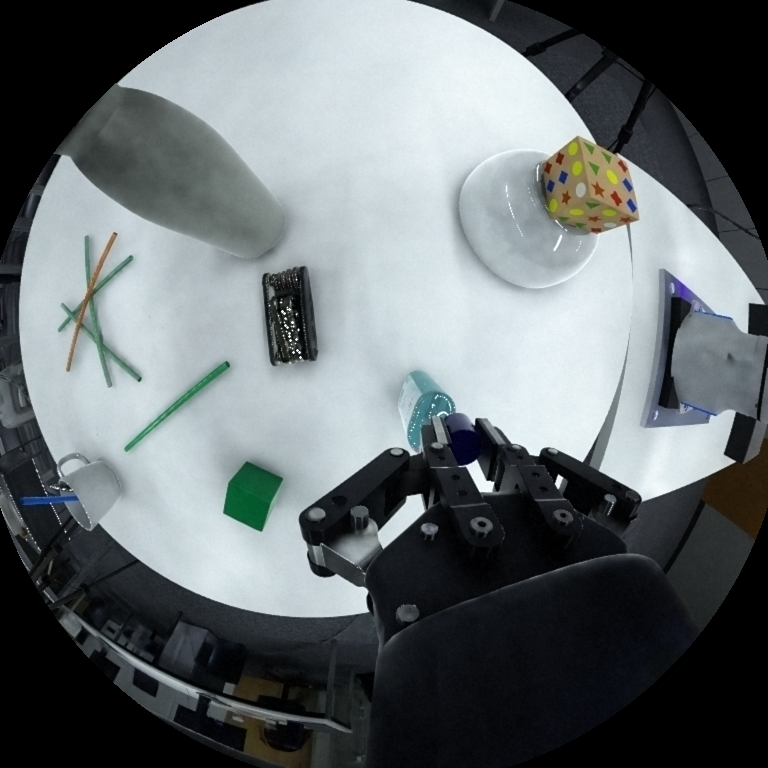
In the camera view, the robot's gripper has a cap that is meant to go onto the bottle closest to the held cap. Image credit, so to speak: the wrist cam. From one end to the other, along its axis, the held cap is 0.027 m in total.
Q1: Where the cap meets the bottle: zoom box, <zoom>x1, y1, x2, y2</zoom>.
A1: <zoom>400, 350, 500, 450</zoom>
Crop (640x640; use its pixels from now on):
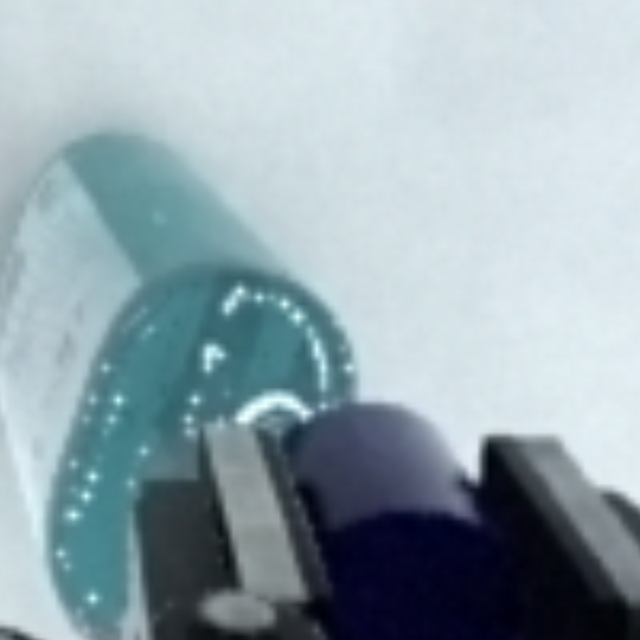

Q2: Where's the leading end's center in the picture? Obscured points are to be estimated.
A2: (357, 503)

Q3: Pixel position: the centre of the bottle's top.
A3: (208, 490)

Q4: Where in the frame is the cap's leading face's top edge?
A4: (367, 399)

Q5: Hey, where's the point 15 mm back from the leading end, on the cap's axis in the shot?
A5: (381, 571)

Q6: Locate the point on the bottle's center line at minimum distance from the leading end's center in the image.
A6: (248, 564)

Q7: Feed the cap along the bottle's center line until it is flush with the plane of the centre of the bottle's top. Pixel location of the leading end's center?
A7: (307, 434)

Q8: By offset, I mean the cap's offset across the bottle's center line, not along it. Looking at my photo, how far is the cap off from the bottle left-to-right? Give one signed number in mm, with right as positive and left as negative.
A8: +11 mm

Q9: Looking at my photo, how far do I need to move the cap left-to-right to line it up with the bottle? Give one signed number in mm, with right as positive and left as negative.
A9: -11 mm

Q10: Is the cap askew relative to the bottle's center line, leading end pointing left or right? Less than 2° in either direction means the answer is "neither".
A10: right

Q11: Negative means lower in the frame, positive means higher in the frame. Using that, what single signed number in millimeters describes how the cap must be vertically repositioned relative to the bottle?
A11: -6 mm

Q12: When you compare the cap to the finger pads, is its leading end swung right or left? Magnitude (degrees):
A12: 1.6° right

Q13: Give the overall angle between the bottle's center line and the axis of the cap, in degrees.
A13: 7.5
